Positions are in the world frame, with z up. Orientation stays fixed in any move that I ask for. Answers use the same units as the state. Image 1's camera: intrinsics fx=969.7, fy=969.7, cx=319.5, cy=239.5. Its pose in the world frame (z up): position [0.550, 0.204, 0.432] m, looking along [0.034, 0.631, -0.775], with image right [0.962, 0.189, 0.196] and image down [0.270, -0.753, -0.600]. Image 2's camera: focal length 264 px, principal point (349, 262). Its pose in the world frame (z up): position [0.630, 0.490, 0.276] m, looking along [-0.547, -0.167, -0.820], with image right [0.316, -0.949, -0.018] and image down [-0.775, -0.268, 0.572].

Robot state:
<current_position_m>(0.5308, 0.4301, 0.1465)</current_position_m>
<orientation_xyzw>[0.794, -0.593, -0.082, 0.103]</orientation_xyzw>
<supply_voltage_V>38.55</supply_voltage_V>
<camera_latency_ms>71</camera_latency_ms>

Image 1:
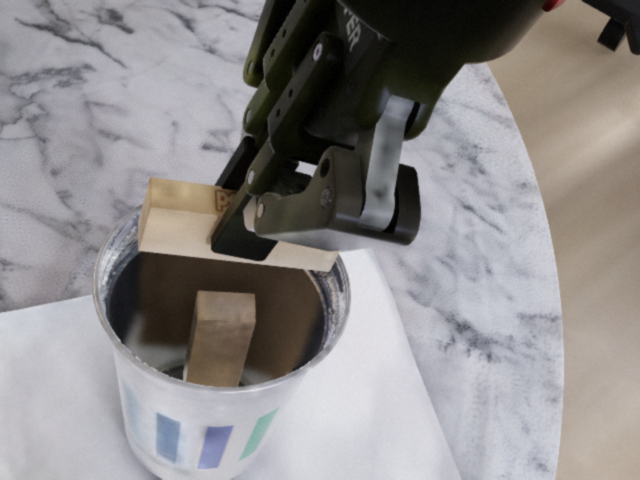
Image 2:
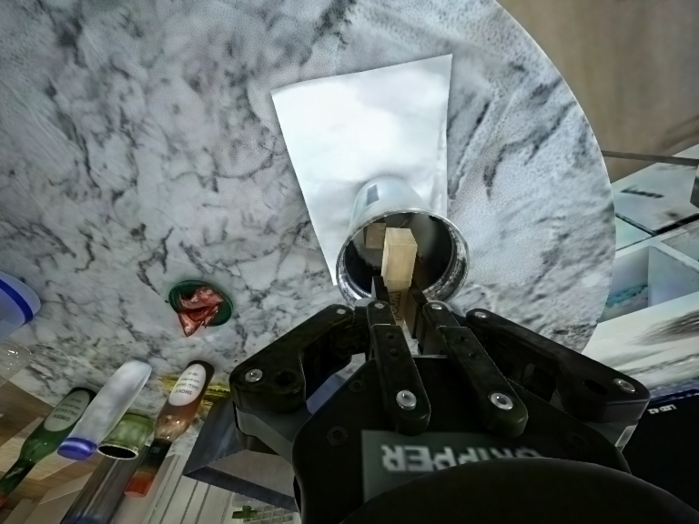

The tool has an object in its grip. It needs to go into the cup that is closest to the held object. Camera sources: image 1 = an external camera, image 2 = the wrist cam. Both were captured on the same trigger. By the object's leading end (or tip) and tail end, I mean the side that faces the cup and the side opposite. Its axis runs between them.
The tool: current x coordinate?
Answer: 0.5308 m
